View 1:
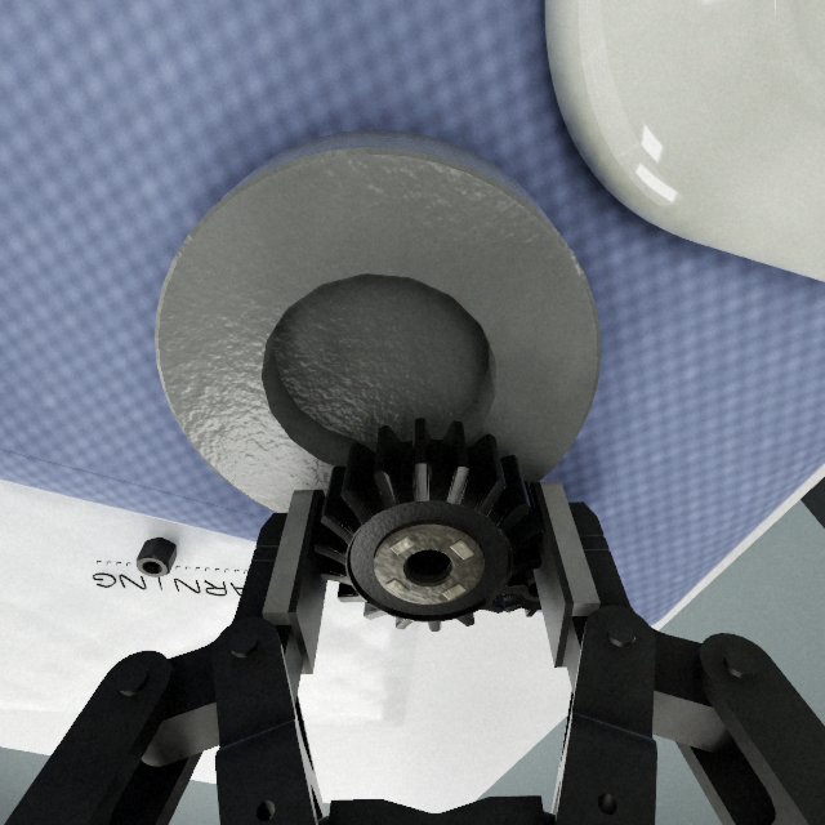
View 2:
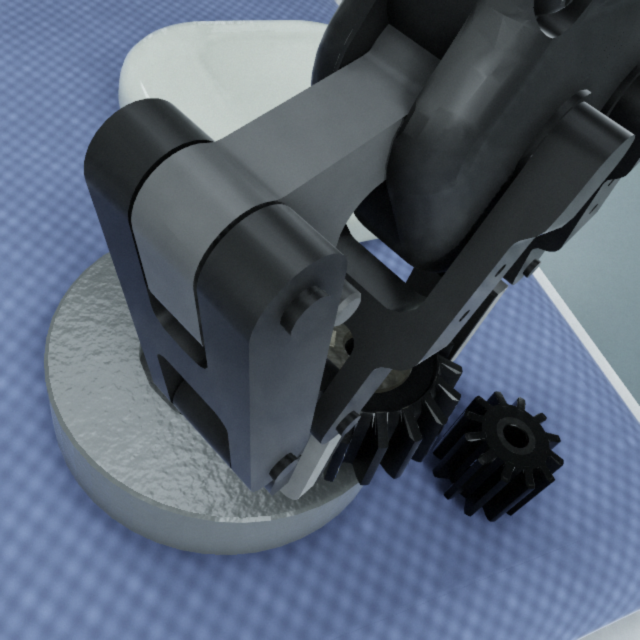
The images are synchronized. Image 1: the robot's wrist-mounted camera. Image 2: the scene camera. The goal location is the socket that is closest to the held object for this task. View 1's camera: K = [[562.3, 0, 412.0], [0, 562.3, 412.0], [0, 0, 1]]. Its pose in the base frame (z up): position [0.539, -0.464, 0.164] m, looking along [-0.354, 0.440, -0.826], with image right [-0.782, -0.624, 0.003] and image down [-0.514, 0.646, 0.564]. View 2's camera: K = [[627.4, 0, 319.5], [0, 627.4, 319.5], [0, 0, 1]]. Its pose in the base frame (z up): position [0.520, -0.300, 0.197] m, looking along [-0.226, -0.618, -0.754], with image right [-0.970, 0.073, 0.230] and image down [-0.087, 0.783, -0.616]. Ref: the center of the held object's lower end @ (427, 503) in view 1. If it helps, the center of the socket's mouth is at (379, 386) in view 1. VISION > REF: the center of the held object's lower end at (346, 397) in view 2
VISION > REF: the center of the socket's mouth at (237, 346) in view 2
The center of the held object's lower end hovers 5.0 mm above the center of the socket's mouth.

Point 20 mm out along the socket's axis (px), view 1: (375, 438)
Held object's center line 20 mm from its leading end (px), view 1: (428, 560)
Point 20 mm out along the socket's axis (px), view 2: (247, 301)
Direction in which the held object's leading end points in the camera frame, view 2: [-0.18, 0.65, 0.73]
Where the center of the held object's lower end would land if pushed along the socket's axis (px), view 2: (341, 407)
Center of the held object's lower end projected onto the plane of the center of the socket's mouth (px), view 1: (427, 489)
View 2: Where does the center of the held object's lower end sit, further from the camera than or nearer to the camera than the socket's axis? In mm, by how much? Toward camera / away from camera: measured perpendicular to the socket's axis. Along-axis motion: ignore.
Nearer, 7.8 mm
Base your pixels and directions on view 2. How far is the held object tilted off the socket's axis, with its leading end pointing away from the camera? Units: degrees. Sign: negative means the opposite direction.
-2
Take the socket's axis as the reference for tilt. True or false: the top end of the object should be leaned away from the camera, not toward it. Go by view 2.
False
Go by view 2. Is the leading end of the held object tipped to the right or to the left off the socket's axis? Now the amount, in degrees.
Right, 3°
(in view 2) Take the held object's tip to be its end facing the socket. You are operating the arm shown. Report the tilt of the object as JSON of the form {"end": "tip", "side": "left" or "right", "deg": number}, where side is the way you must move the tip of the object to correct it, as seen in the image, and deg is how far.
{"end": "tip", "side": "left", "deg": 3}
